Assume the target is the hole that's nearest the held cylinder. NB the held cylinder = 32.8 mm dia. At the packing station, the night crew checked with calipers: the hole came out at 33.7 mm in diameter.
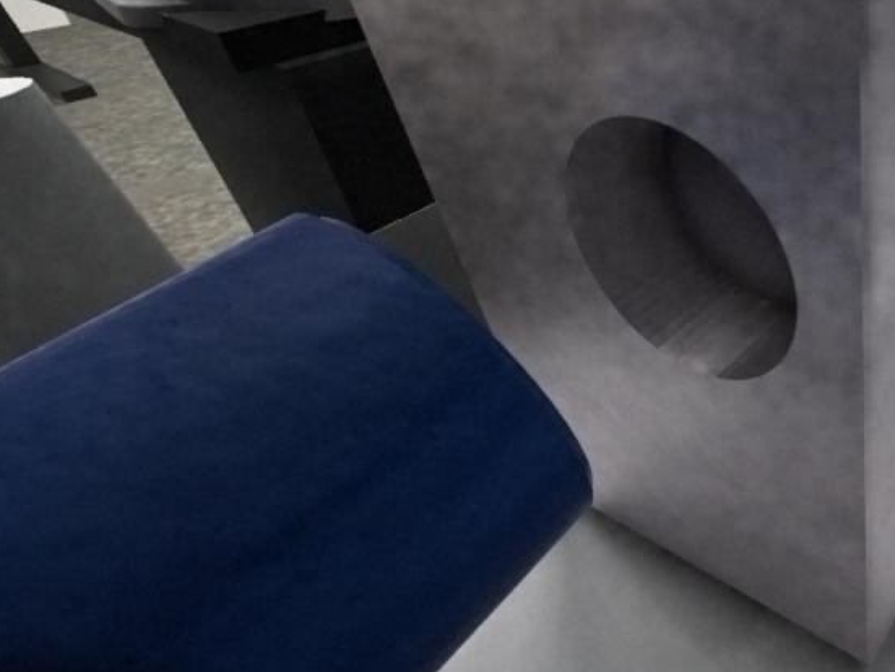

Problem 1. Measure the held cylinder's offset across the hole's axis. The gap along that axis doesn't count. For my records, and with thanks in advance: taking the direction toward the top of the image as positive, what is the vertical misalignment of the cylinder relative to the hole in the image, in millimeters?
+3.0 mm

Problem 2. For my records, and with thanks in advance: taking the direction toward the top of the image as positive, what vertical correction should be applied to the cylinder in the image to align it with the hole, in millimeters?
-3.0 mm

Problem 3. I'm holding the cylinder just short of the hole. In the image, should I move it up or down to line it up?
down

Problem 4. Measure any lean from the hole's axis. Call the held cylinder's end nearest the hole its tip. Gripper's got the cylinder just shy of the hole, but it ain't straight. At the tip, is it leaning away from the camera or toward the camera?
Toward

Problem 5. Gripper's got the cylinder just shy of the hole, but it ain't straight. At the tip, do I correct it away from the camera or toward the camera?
Away

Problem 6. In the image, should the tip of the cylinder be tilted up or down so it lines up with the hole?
down

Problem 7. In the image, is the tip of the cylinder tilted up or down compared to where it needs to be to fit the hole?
up

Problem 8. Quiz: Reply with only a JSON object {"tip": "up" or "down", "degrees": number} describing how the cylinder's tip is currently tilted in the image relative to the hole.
{"tip": "up", "degrees": 5}
